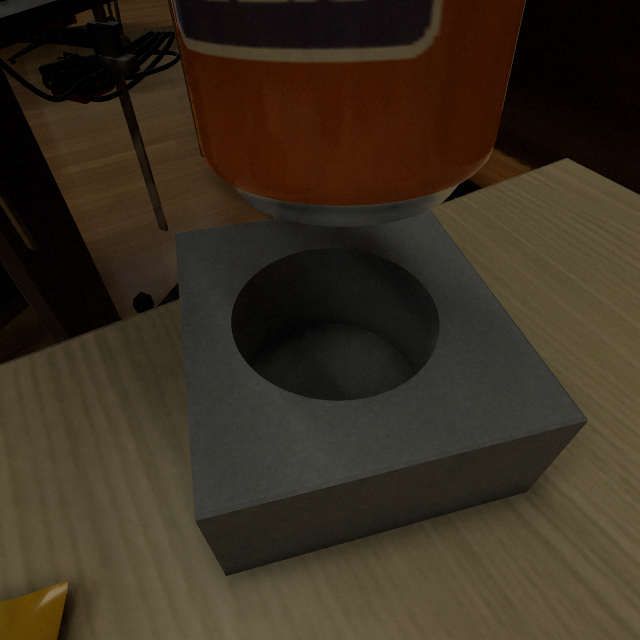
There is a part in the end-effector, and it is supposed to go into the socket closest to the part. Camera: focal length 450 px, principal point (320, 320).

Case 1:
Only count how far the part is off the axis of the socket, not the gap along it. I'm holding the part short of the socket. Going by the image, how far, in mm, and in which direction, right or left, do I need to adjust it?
1 mm, left

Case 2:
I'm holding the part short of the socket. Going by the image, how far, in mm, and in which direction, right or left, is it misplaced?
1 mm, right

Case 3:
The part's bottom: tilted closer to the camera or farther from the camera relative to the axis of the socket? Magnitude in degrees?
7 degrees closer

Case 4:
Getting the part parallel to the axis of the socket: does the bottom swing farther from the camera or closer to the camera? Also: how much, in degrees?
7 degrees farther

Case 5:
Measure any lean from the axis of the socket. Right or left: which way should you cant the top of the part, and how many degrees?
Right, 2 degrees

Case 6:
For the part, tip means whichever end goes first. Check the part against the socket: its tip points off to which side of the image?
Right

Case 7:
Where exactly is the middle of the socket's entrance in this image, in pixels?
(335, 312)

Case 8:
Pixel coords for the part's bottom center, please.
(345, 176)

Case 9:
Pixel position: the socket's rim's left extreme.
(233, 307)

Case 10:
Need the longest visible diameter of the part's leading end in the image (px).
223

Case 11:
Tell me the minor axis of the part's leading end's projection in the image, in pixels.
90

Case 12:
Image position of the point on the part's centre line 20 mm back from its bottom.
(345, 72)

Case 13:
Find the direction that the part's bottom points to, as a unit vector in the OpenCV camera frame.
[0.03, 0.77, 0.64]

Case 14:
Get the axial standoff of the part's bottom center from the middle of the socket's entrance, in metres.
0.042

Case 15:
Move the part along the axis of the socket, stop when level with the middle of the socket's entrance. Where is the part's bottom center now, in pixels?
(338, 312)
